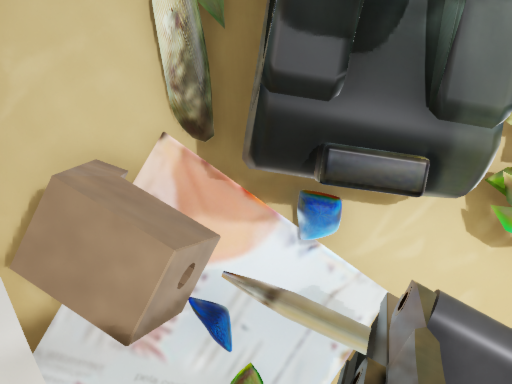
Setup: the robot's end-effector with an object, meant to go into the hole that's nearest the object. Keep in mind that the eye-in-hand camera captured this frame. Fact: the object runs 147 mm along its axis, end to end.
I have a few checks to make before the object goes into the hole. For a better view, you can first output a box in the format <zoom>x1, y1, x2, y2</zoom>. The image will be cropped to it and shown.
<zoom>150, 140, 340, 330</zoom>
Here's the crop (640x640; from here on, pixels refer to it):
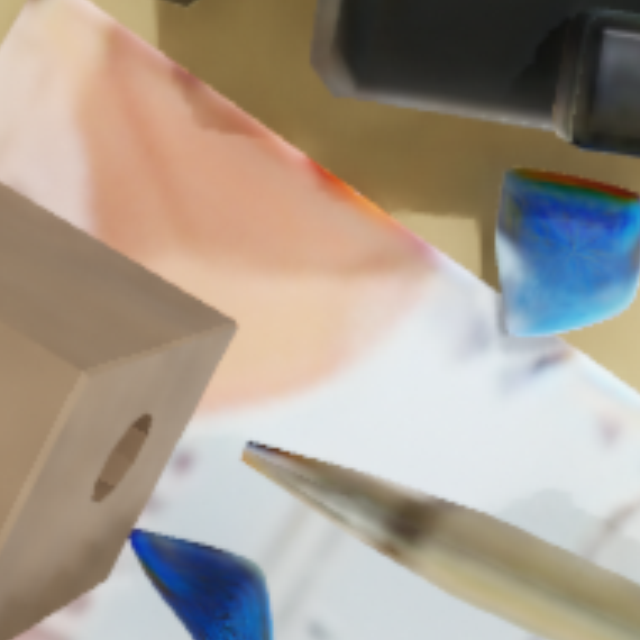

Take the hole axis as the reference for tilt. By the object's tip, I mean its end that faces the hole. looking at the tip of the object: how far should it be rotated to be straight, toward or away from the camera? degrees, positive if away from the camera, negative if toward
+12°

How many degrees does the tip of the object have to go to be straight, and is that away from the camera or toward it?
12°, away from the camera

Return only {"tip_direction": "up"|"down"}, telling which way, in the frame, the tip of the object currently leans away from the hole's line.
{"tip_direction": "down"}

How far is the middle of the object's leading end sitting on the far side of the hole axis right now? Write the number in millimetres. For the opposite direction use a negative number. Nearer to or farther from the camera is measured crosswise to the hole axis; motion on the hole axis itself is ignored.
7

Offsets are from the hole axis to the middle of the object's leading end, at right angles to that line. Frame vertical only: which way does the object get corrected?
Toward the bottom

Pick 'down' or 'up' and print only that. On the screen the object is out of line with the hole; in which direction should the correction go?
down

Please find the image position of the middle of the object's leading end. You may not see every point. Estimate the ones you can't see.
(243, 449)

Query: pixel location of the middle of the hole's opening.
(122, 457)

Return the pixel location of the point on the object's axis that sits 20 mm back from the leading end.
(441, 541)

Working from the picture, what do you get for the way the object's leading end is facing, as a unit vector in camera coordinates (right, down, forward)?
[-0.90, -0.43, -0.02]

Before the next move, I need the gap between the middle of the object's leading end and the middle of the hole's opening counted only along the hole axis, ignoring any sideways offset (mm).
8

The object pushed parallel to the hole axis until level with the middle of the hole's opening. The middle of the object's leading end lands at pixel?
(174, 407)
